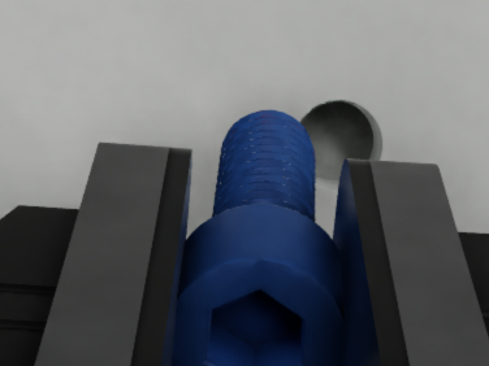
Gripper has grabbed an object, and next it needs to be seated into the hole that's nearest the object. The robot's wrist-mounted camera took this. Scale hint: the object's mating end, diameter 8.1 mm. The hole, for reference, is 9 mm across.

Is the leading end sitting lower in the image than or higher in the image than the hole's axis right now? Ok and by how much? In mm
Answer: 0.2 mm higher

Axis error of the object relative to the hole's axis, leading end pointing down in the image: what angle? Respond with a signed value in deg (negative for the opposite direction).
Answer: -25

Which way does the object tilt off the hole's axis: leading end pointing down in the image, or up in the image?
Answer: Up

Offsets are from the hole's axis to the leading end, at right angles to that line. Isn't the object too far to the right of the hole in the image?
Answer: No

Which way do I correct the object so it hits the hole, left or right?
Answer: right
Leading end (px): x=268, y=152
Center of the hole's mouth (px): x=337, y=144
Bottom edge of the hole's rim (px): x=337, y=189
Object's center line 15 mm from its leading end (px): x=262, y=241
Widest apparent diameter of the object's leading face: 95 px
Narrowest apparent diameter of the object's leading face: 84 px
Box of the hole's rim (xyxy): [294, 101, 381, 188]
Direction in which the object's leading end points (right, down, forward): [-0.04, -0.31, 0.95]
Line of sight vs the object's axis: 27°

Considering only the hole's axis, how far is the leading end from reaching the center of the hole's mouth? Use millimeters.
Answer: Can't tell exactly from nearly end-on: about 14 to 30 mm. A look from the side would help.
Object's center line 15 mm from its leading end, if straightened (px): x=265, y=160
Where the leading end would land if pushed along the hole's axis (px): x=271, y=143
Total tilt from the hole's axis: 25°
